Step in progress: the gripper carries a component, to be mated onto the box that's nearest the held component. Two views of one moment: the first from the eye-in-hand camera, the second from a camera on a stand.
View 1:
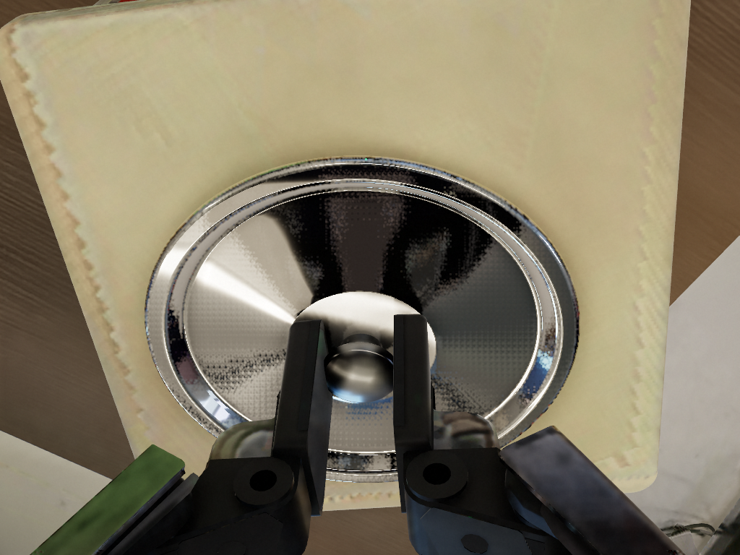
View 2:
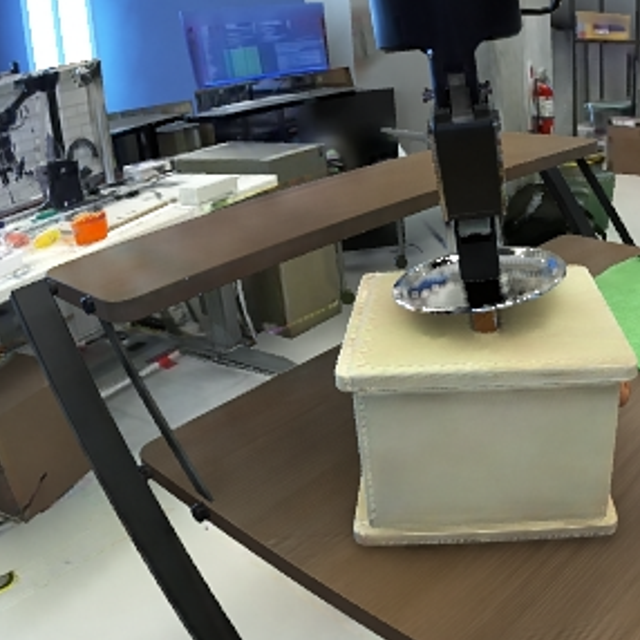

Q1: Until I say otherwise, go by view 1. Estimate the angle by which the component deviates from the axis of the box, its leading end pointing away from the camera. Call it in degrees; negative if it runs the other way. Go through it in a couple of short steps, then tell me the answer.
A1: Leading end at (361, 336)
10 mm back along its center line: (360, 366)
If it were straight, that would be at (359, 362)
The difference has a component of 4.3 px farther from the camera
At about 3.58 px/mm, that's 4.3 / 3.58 = 1.2 mm
Its rear end leans asin(1.2 / 10) = 7° that way, so its leading end points closer to the camera
So: -7
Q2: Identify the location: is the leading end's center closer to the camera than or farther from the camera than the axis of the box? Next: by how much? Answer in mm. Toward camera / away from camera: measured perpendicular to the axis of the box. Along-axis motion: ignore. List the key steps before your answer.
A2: View 1: leading end at (361, 336), box at (368, 294)
View 2: leading end at (479, 281), box at (480, 310)
Let g be the gap along the axis, d the offset away from view 1's camera, and s the offset to the right in view 1
s ≈ -0.9 mm
In view 1 it looks 9.7 mm out along the axis: 0.54 g + 0.84 d = 9.7
In view 2 it looks 16.4 mm out along the axis: 0.92 g + 0.05 d - 0.38 s = 16.4
Solving: g = 17.4 mm, d = 0.3 mm
So: 0.3 mm farther
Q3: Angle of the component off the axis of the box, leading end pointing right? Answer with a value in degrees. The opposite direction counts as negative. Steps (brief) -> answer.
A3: Leading end at (361, 336)
10 mm back along its center line: (360, 366)
If it were straight, that would be at (359, 362)
The difference has a component of 0.9 px right
At about 4.49 px/mm, that's 0.9 / 4.49 = 0.2 mm
Its rear end leans asin(0.2 / 10) = 1° that way, so its leading end points left
So: -1
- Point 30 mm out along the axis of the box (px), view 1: (363, 368)
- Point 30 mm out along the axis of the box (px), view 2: (479, 260)
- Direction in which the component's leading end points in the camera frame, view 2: [0.17, 0.88, 0.44]
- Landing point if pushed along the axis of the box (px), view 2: (480, 309)
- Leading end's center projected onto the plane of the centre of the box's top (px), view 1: (365, 295)
